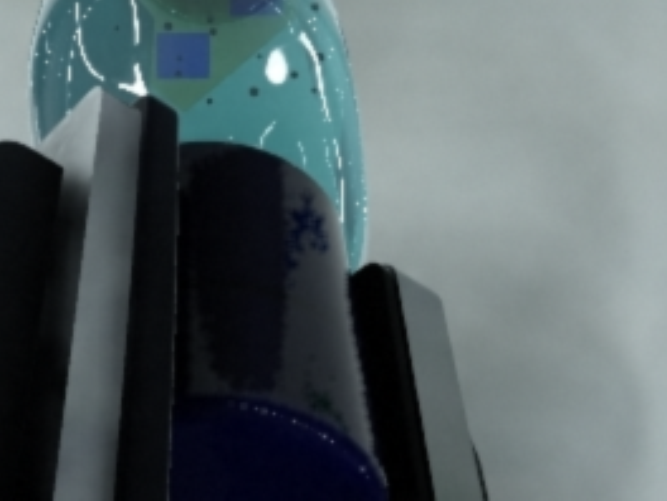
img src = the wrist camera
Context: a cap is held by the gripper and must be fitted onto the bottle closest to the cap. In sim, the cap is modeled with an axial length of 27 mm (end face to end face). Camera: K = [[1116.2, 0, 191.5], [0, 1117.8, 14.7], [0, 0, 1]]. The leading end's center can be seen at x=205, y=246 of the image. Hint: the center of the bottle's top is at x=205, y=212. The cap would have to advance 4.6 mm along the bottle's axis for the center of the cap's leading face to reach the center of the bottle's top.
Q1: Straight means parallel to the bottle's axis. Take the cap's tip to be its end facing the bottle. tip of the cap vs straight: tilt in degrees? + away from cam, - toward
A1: -6°
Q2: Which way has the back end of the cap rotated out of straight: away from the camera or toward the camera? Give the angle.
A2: Away from the camera, 6°
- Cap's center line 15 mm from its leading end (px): x=206, y=388
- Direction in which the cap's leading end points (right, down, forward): [0.00, -0.54, 0.84]
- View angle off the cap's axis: 44°
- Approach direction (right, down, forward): [0.00, -0.44, 0.90]
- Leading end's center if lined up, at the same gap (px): x=205, y=244
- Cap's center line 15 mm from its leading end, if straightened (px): x=207, y=373
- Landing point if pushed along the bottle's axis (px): x=204, y=214
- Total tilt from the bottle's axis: 6°
